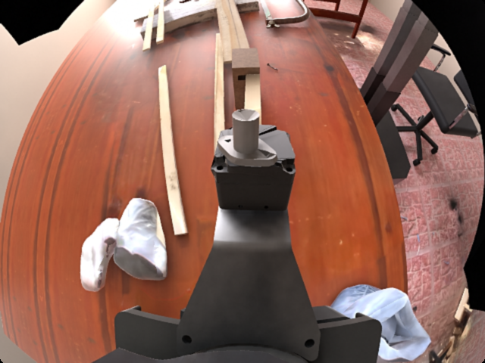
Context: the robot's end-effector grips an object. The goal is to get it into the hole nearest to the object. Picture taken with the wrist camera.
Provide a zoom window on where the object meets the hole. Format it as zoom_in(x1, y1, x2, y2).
zoom_in(200, 40, 300, 140)
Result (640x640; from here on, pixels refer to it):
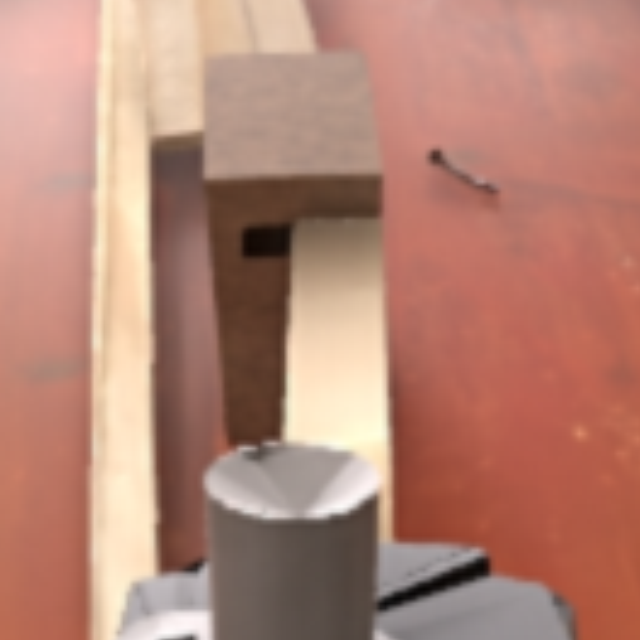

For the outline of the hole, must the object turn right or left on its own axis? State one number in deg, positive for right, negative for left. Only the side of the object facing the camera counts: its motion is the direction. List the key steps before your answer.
Across its leading end, its midline runs from (294, 229) to (382, 228)
Matched to the hole, that would run from (294, 228) to (382, 229)
So it's rolled about 2° left
Answer: +2

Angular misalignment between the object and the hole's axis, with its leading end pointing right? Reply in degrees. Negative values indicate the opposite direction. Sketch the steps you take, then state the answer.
Leading end at (338, 228)
50 mm back along its center line: (337, 424)
If it were straight, that would be at (356, 424)
The difference has a component of 18.7 px left
At about 6.12 px/mm, that's 18.7 / 6.12 = 3.1 mm
Its rear end leans asin(3.1 / 50) = 4° that way, so its leading end points right
Answer: +4

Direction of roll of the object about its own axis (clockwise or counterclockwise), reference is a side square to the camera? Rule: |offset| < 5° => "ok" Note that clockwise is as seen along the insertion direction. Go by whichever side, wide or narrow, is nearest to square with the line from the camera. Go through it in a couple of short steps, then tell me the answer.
Across its leading end, its midline runs from (294, 229) to (382, 228)
Square to the camera, that would run from (294, 228) to (382, 229)
So it's rolled about 2° counterclockwise
Answer: ok

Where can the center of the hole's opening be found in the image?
(290, 240)

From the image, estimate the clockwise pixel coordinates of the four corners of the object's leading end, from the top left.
(293, 216), (382, 215), (382, 241), (294, 242)

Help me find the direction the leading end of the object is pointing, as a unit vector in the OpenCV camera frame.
[0.03, -0.94, 0.34]

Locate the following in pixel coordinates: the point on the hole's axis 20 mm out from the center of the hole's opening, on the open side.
(294, 312)

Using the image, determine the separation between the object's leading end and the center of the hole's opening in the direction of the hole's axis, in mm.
0.3 mm

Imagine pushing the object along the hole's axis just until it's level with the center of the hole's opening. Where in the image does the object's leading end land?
(338, 227)
